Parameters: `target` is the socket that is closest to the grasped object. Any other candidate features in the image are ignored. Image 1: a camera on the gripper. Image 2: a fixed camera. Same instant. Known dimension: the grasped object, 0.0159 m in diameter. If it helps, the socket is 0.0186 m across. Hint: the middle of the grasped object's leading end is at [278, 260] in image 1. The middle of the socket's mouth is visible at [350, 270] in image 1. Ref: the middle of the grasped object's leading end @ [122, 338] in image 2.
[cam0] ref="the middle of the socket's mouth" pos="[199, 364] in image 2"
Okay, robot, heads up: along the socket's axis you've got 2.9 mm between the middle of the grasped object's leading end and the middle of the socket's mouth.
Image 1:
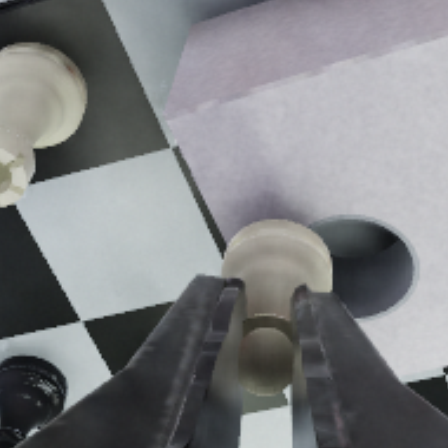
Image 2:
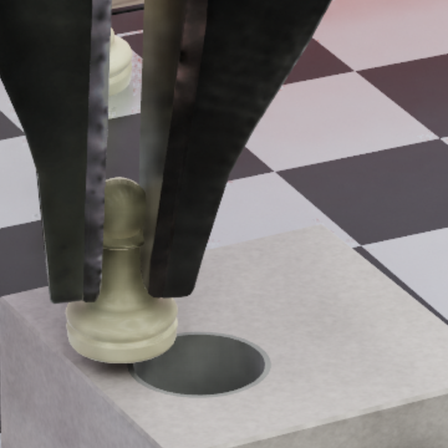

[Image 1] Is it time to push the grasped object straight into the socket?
Not yet. Move the grasped object 11 mm to the right and 3 mm further from the camera. Then slide it straight in.
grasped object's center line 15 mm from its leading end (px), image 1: [269, 331]
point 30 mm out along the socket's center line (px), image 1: [348, 420]
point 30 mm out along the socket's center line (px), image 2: [198, 172]
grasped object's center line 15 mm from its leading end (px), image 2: [120, 244]
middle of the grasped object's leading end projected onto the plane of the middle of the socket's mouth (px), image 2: [122, 356]
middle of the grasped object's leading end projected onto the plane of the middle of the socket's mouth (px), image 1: [279, 248]

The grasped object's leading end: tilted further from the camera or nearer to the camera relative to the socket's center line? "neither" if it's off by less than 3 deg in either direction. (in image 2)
neither
